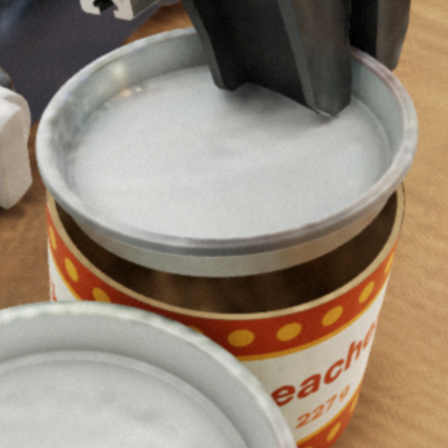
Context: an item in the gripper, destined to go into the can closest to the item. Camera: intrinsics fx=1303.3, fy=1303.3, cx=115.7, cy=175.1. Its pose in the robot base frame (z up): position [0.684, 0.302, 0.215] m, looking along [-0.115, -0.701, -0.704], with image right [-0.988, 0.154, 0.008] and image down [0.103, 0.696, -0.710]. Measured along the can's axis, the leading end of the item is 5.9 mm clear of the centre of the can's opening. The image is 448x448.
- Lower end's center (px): (226, 164)
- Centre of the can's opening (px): (224, 183)
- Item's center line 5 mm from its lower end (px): (224, 142)
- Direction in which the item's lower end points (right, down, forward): [0.10, 0.78, 0.61]
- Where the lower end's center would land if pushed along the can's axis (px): (224, 187)
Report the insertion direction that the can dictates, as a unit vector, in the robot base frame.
[0.00, 0.00, -1.00]
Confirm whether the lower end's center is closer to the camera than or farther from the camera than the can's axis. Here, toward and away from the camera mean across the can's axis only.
Closer
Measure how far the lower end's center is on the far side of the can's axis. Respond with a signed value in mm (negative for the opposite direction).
-1.1
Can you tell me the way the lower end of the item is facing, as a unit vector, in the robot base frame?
[-0.09, 0.13, -0.99]
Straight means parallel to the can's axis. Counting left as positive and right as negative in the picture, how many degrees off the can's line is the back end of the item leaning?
7°
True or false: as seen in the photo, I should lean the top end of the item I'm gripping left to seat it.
False
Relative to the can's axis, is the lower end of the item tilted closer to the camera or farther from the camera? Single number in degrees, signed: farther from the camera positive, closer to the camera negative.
-6
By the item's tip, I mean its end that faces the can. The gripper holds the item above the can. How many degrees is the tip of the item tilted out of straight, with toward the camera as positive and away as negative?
+6°
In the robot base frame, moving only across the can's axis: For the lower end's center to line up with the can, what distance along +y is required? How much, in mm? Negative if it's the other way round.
-1.1
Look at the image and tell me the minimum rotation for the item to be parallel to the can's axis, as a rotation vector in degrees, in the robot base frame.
[-8, -5, 0]
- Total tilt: 9°
